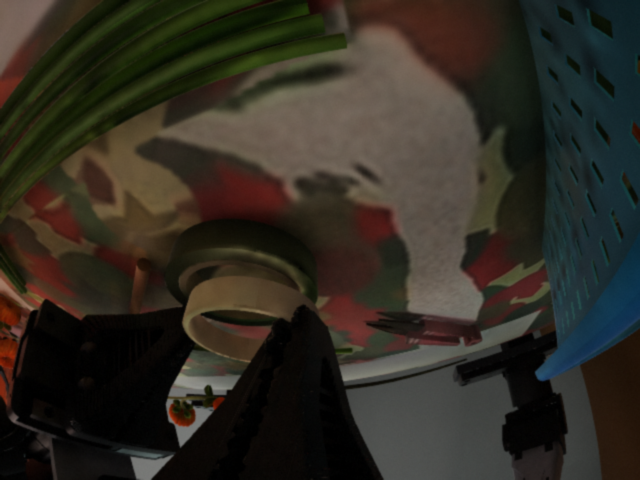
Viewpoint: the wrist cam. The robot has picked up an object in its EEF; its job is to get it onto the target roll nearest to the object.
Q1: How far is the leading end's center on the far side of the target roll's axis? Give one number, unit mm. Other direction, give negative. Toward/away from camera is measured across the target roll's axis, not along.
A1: -3.3
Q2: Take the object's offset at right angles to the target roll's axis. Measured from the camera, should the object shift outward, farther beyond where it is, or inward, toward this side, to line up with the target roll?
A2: Outward
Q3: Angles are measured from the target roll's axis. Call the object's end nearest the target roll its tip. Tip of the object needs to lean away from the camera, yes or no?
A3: No
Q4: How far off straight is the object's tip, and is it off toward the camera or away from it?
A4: 3°, away from the camera
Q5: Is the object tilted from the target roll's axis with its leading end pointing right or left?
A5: Right
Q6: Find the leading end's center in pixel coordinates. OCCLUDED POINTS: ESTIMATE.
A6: (253, 315)
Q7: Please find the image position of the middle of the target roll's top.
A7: (239, 296)
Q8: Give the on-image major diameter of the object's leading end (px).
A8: 132 px
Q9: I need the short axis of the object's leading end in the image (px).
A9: 62 px
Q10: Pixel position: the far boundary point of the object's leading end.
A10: (249, 340)
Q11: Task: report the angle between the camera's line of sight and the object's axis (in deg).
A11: 62°
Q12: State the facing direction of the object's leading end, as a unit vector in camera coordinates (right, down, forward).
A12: [0.00, -0.72, 0.70]
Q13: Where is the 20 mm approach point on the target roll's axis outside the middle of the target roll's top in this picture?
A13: (234, 344)
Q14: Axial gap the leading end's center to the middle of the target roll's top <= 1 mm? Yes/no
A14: No
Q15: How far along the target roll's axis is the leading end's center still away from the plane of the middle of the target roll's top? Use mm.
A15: 9.0 mm
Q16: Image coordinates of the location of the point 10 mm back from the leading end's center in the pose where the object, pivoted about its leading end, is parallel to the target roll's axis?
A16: (251, 340)
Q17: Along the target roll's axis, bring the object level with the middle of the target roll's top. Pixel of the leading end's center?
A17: (255, 294)
